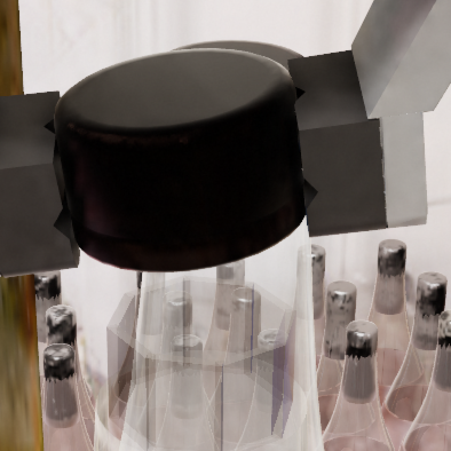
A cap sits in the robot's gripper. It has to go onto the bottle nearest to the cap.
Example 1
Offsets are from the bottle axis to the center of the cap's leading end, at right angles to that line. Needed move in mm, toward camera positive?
5 mm
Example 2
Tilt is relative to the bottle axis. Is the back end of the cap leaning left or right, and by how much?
Left, 7°
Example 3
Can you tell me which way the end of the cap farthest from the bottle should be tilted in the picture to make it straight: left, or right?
Right
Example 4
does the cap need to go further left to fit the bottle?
no
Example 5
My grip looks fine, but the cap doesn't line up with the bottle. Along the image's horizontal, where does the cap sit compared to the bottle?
To the left of it.
